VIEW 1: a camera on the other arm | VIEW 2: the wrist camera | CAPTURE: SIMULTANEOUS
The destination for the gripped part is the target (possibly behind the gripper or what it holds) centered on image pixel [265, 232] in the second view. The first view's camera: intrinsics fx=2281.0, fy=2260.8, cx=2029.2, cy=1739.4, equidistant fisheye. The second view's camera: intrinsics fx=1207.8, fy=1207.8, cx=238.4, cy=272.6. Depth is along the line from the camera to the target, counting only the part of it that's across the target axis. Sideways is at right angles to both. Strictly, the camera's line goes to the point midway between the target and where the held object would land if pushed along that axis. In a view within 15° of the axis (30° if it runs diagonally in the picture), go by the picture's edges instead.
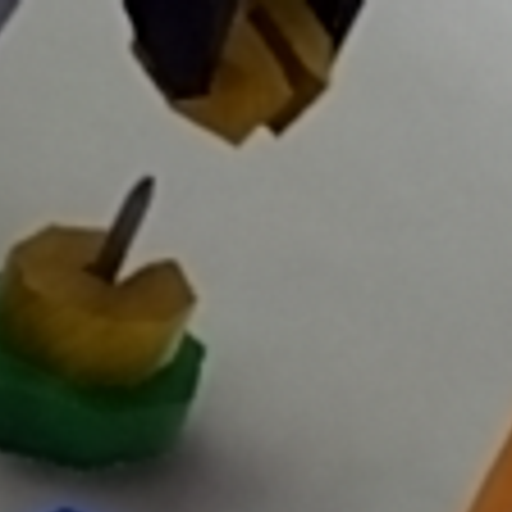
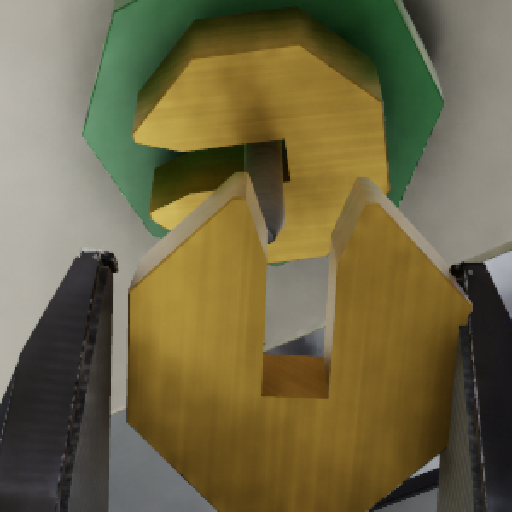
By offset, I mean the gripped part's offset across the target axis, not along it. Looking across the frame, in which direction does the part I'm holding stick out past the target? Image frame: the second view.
To the right.
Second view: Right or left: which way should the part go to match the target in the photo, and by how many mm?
Left, 3.1 mm
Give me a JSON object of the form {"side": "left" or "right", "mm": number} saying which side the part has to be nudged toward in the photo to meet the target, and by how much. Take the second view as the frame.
{"side": "left", "mm": 3.1}
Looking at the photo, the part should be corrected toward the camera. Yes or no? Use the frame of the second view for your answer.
No
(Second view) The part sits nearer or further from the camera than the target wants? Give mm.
Nearer, 2.5 mm.
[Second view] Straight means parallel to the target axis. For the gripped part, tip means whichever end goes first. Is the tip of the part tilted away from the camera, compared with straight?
Yes
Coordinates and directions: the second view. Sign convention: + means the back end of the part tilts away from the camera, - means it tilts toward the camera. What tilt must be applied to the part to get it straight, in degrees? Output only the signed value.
+19
